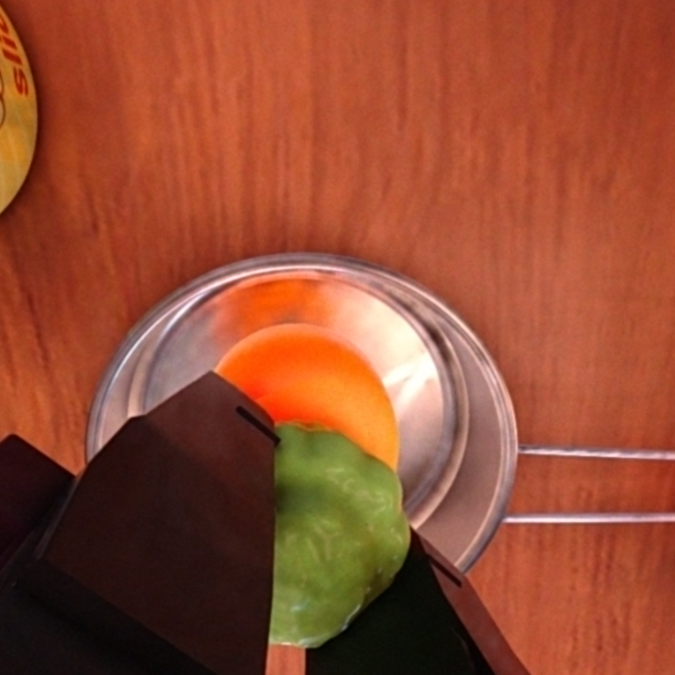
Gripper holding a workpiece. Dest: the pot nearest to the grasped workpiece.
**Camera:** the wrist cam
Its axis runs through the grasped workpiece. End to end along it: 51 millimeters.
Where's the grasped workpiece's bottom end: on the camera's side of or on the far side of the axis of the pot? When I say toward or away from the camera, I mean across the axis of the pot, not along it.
Camera's side
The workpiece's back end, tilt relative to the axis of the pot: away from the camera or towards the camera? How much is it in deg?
Towards, 1 deg
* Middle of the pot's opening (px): [302, 476]
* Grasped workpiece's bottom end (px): [295, 411]
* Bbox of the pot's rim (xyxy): [96, 269, 506, 636]
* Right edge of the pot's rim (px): [509, 461]
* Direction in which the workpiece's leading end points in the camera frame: [0.00, -0.31, 0.95]
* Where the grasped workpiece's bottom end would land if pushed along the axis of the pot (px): [294, 405]
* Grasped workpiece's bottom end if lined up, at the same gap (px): [303, 483]
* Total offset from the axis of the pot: 17.4 mm
